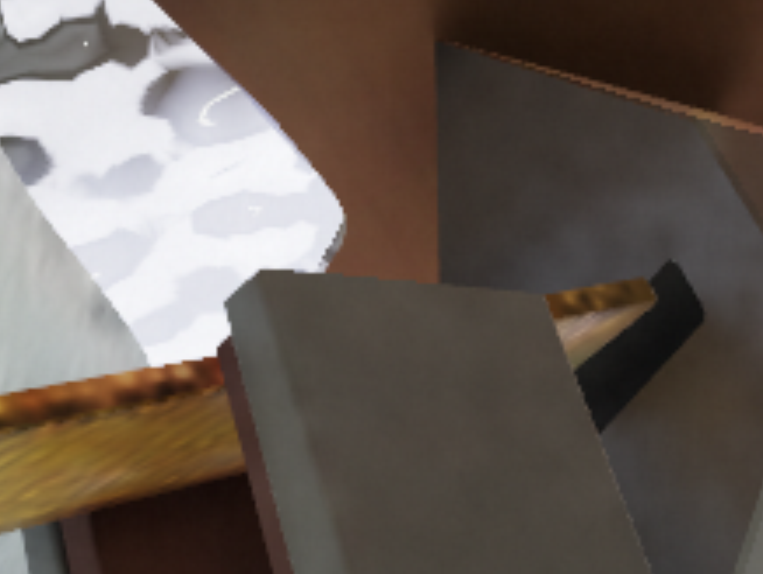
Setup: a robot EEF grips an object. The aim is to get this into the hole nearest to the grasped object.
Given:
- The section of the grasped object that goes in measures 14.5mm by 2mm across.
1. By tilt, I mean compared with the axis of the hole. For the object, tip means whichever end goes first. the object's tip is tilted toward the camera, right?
no
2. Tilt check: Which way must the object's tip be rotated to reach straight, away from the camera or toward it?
The tip must be rotated 9° toward the camera.
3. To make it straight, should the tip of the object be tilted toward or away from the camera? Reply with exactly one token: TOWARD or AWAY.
TOWARD
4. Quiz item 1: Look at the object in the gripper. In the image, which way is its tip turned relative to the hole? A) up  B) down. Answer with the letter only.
A
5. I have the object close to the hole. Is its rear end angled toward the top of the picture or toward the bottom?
Bottom
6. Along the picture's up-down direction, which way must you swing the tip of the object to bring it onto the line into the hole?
Downward
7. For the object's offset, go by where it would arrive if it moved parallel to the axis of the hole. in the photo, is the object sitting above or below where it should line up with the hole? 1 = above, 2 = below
1
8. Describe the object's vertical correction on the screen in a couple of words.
Move it down
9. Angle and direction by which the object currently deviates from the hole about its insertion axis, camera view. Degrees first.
10° clockwise
